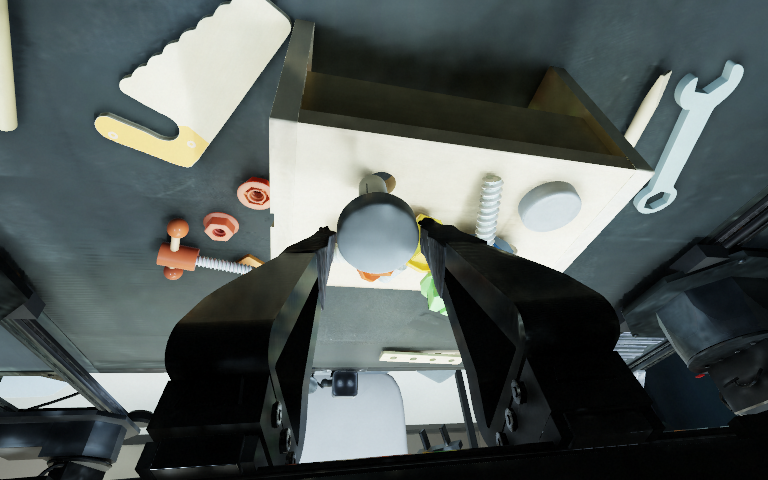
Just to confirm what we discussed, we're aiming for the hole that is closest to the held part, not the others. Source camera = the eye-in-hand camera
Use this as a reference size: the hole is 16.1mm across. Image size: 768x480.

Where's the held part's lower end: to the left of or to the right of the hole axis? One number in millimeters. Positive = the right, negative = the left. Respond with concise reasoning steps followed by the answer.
Leading end at [372, 187], hole at [380, 184]
Gap along the axis ≈ 4.1 mm
Pushed straight in, it lands at [371, 182]
Its miss has a component of 8.7 px to the left
Scale that way ≈ 1.91 px/mm
Offset = 8.7 / 1.91 = 4.6 mm
Answer: -4.6

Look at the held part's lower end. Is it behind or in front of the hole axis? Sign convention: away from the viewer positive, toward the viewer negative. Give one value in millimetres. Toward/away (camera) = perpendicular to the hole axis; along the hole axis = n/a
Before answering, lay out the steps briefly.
Leading end at [372, 187], hole at [380, 184]
Gap along the axis ≈ 4.1 mm
Pushed straight in, it lands at [371, 182]
Its miss has a component of 2.8 px toward the viewer
Scale that way ≈ 1.48 px/mm
Offset = 2.8 / 1.48 = 1.9 mm
Answer: -1.9

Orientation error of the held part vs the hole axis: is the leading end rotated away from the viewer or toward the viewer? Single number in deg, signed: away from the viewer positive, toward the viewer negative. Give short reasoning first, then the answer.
If it were straight, the held part would be seen about 41° from end-on
It's seen about 22° from end-on
Its back end leans 41 - 22 = 19° toward the viewer, so its leading end points away from the viewer
Answer: 19

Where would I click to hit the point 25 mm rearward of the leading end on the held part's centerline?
[374, 208]

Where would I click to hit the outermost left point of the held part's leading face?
[358, 189]

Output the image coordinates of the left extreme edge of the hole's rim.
[365, 185]

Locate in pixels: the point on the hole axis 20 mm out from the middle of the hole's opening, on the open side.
[383, 210]

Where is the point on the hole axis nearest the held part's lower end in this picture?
[381, 189]
